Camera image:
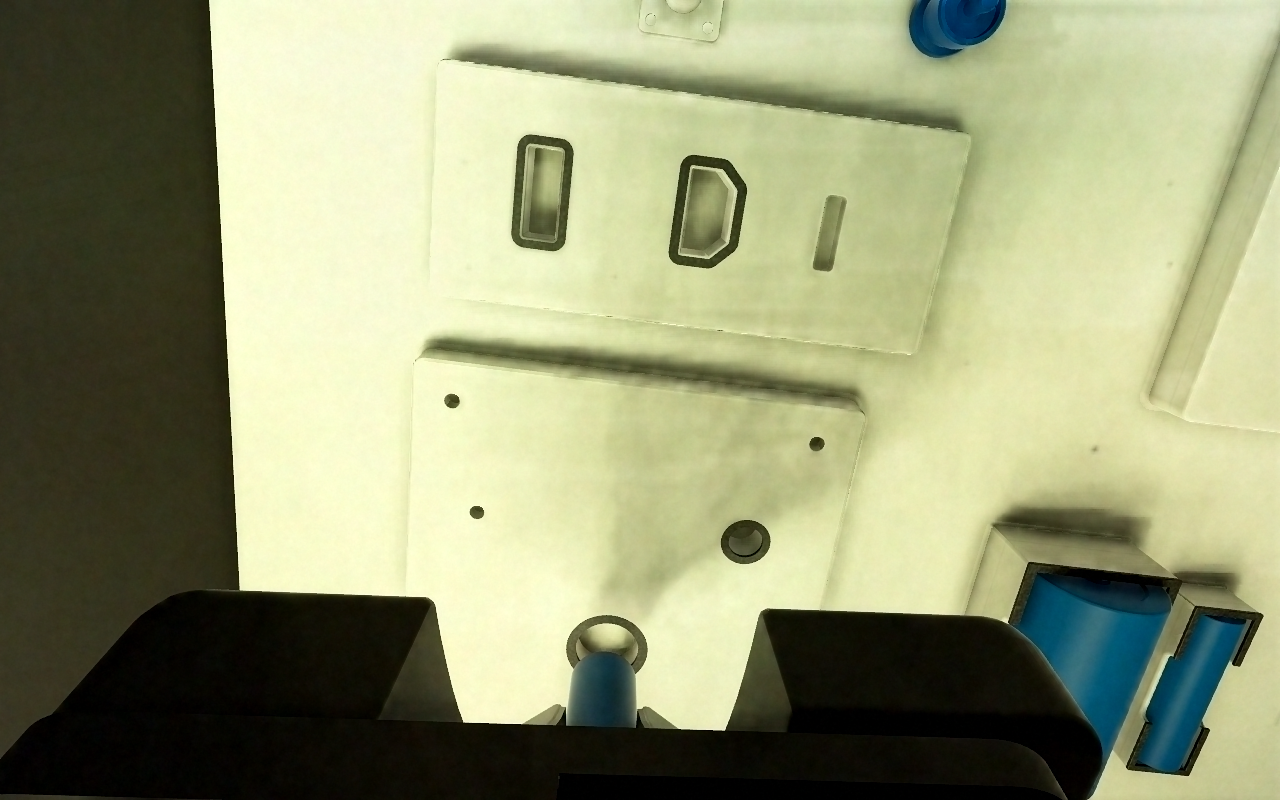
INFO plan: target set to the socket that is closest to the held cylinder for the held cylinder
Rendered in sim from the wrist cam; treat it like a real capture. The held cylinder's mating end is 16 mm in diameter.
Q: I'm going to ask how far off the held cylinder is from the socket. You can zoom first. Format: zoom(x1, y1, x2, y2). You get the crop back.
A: zoom(470, 520, 750, 800)
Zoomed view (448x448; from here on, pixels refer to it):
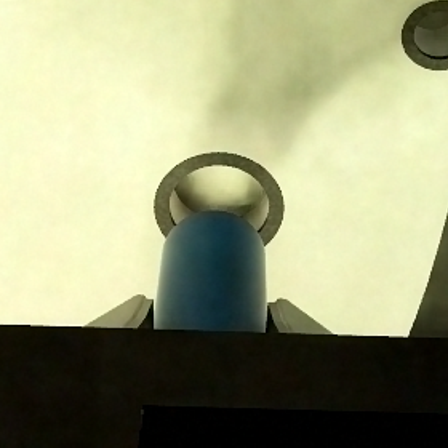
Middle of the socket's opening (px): (219, 208)
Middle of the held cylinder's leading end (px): (213, 256)
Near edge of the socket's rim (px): (221, 165)
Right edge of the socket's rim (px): (269, 210)
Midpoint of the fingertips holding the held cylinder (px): (203, 324)
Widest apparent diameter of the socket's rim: 100 px
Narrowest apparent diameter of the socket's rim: 83 px
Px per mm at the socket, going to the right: 5.8
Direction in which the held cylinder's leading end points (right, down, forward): [-0.02, -0.18, 0.98]
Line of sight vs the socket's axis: 37.5°
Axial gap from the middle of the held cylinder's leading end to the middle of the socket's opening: 18.7 mm
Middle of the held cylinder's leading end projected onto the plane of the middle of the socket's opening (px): (218, 180)
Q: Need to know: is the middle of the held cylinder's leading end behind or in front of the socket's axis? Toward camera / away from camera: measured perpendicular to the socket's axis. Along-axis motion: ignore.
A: In front
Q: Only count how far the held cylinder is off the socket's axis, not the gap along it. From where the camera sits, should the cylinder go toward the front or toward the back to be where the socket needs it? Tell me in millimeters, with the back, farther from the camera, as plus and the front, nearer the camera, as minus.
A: +5.5 mm
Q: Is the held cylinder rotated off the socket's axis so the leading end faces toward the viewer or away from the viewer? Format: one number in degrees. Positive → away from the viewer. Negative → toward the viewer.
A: +7.7
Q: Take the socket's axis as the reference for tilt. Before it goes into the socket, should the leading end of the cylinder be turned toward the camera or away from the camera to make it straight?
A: toward
